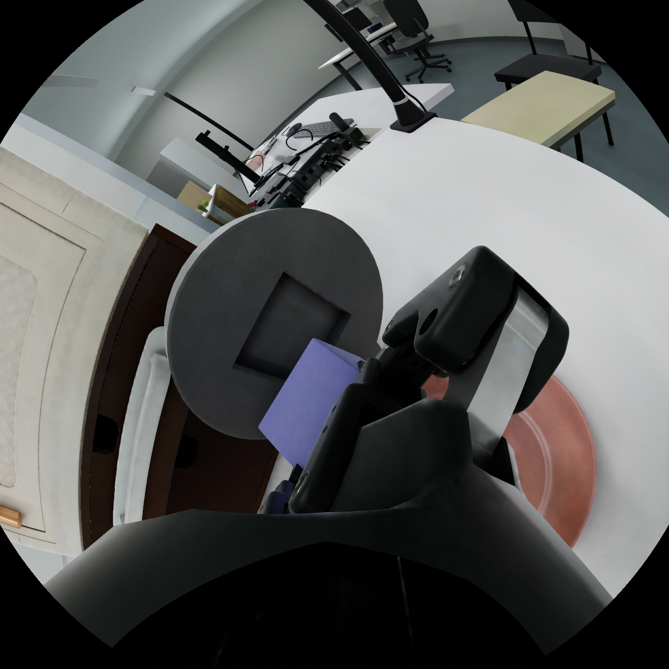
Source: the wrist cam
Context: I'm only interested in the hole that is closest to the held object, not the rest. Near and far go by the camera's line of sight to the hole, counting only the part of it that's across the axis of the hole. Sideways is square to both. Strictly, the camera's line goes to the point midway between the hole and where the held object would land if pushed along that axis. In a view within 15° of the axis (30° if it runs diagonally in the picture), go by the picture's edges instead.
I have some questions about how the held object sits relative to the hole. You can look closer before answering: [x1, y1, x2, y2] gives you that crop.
[210, 240, 500, 530]
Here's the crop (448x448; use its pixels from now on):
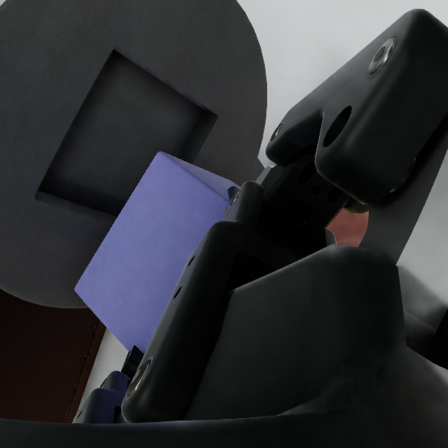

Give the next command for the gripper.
Swing the held object's rear end 14 degrees towards the camera, pivoting on its leading end. Shift the held object 17.7 mm up in the image and 21.6 mm towards the camera. Then guide it straight in.

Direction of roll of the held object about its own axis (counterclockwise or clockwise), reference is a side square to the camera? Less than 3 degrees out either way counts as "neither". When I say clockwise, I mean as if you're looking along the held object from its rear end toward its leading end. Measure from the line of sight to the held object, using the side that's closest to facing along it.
counterclockwise
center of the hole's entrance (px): [135, 152]
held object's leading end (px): [160, 230]
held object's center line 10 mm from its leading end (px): [177, 245]
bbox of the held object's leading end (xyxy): [71, 149, 230, 289]
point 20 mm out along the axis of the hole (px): [164, 173]
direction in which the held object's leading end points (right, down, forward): [-0.70, -0.48, 0.52]
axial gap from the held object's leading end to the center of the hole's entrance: 15.1 mm
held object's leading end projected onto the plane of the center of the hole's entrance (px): [139, 212]
